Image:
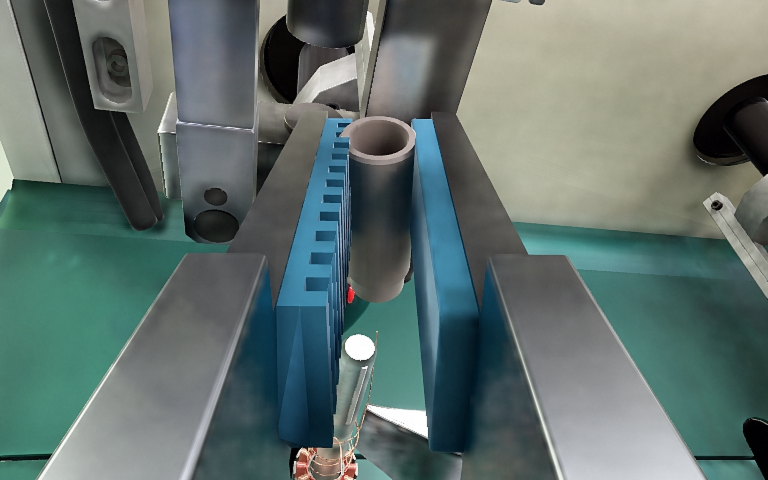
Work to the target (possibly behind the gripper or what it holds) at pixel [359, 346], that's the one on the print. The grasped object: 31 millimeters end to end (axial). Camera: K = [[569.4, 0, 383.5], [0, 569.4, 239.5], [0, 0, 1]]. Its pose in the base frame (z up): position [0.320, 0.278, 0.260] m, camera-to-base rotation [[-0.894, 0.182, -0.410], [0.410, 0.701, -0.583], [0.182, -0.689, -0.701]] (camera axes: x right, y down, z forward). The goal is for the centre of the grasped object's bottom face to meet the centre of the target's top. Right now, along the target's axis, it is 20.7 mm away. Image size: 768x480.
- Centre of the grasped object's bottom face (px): x=377, y=282
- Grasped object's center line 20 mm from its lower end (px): x=378, y=195
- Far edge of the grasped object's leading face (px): x=382, y=262
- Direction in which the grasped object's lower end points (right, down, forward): [-0.01, 0.70, 0.71]
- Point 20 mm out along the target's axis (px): x=377, y=283
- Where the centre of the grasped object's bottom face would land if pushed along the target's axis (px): x=359, y=347
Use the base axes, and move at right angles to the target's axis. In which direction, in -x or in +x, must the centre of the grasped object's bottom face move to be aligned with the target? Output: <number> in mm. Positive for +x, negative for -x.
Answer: -0.2
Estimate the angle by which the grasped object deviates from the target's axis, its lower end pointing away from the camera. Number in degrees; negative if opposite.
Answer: 1.9
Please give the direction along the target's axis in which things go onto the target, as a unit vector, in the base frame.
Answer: [0.00, 0.00, -1.00]
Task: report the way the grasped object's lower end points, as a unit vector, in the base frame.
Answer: [-0.15, 0.07, -0.99]
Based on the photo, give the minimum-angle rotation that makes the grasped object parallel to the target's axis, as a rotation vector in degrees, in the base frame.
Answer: [-4, -9, 0]
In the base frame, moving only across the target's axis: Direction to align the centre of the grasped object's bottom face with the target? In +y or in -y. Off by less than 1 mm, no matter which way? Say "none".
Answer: none
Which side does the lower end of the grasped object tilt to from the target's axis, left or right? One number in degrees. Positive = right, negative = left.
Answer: 9.5
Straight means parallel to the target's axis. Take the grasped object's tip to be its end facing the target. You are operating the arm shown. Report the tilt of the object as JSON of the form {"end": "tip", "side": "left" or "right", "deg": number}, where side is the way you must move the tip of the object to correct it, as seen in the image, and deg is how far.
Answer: {"end": "tip", "side": "left", "deg": 9.5}
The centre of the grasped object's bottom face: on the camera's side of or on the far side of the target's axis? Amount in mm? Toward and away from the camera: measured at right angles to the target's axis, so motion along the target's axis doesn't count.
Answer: 0.3 mm to the camera's side
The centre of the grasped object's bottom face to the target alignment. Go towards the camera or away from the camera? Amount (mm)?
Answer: 0.3 mm away
